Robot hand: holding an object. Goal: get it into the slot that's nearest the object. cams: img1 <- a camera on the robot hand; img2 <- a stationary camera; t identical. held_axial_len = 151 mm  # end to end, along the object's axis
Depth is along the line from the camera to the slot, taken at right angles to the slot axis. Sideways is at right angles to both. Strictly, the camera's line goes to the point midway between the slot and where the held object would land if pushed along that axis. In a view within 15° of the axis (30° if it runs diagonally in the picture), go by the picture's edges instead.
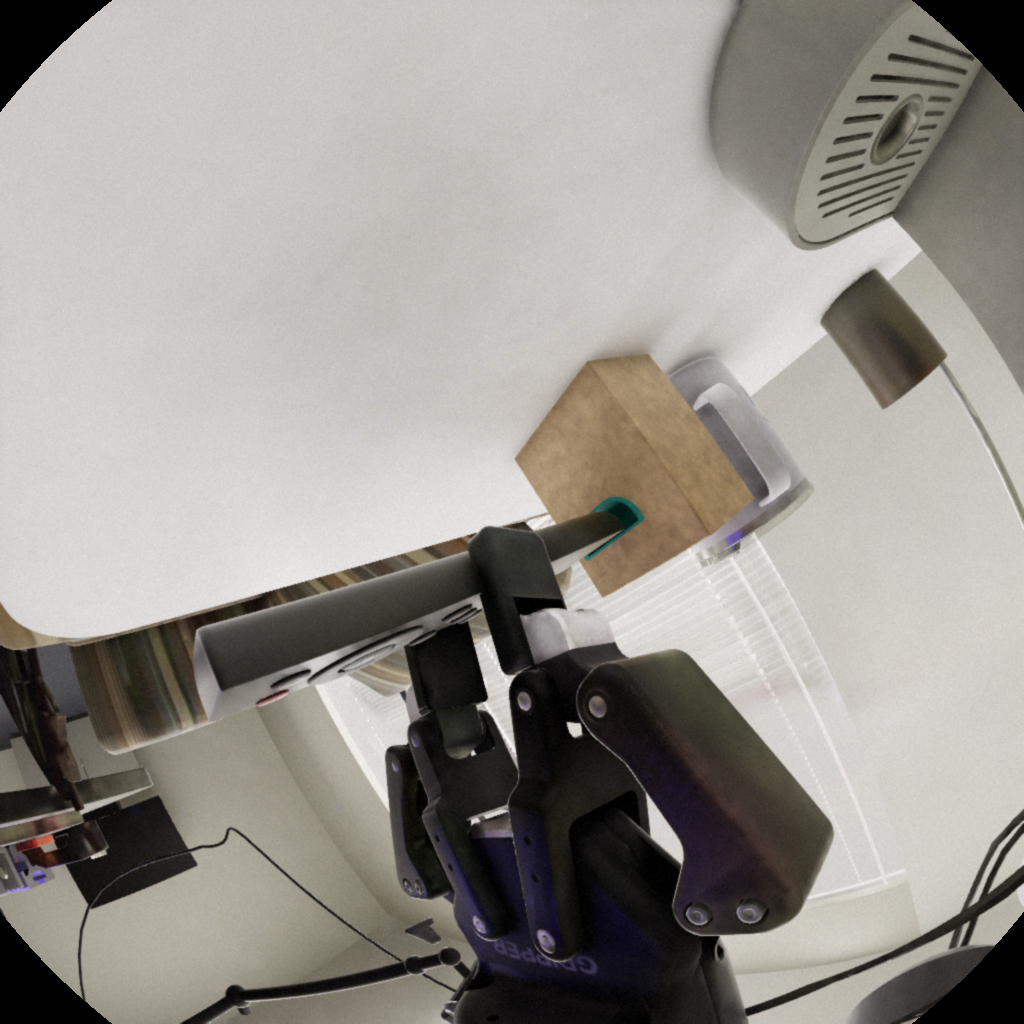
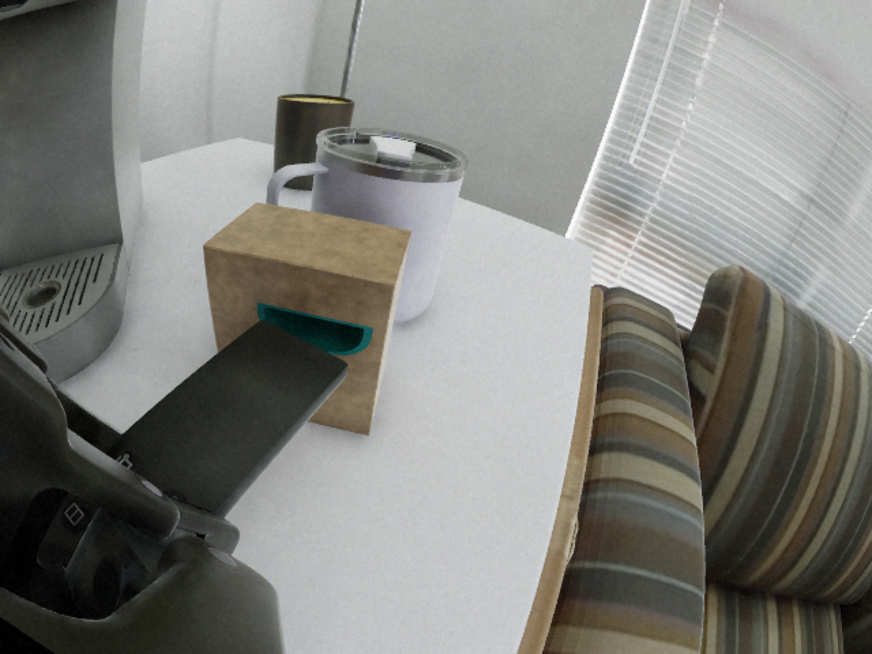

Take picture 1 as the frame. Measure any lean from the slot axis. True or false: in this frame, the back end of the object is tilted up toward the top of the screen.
True
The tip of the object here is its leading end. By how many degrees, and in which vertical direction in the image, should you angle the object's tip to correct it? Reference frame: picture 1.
3° up
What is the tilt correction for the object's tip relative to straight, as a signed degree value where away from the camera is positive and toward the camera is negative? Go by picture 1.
-18°
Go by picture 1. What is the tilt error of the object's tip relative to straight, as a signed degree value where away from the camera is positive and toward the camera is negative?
+18°
